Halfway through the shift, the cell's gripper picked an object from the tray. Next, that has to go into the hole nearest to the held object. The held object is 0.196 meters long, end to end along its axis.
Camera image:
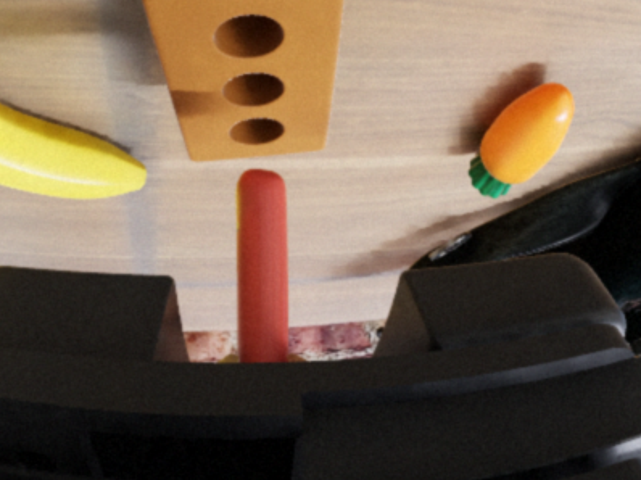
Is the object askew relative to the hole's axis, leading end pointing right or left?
Right
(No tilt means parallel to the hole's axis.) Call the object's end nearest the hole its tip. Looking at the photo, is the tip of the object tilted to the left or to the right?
To the right.
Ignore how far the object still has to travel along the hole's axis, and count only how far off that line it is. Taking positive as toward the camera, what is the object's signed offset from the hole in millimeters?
-4 mm
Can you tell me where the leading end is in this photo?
(260, 173)
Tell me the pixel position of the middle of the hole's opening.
(253, 90)
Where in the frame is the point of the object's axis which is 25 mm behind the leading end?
(255, 250)
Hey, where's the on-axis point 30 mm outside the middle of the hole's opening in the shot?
(260, 175)
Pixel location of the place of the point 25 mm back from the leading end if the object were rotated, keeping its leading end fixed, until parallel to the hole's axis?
(267, 250)
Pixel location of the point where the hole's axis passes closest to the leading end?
(260, 166)
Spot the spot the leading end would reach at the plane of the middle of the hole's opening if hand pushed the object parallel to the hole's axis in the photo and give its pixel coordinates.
(253, 97)
